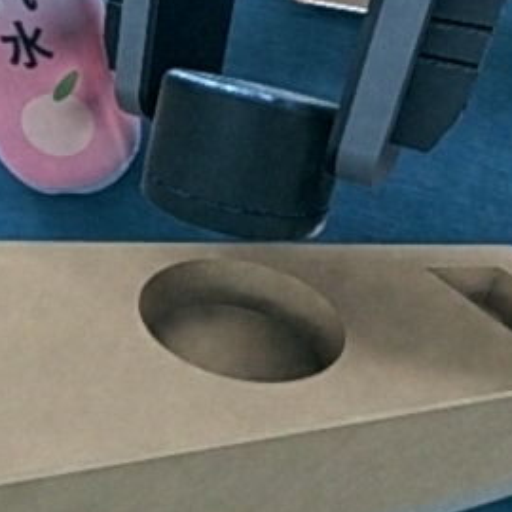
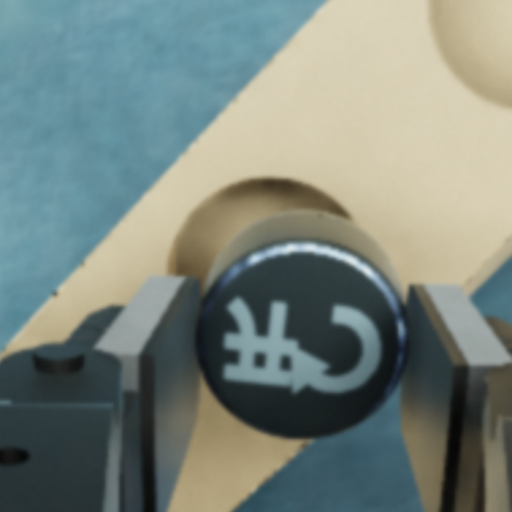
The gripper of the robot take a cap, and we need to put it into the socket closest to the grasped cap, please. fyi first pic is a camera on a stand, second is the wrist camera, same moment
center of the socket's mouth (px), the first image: [243, 308]
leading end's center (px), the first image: [233, 203]
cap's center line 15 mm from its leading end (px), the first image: [253, 113]
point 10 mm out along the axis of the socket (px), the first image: [254, 258]
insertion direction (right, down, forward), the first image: [-0.18, 0.92, 0.36]
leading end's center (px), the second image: [302, 306]
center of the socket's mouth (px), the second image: [269, 280]
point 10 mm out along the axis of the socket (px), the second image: [267, 293]
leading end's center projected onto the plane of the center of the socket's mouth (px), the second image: [302, 282]
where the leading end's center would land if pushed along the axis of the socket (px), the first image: [216, 295]

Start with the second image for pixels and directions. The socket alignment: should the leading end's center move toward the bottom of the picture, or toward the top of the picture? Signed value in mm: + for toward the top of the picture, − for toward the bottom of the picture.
0.2

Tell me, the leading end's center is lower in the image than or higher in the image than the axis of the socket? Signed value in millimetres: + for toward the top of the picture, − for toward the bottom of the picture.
-0.2

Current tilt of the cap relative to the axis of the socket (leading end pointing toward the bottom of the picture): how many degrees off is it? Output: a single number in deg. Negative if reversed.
-3

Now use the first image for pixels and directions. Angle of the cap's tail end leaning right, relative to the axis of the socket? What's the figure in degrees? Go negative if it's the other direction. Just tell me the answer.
2

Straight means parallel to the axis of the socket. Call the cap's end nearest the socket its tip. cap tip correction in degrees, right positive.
2
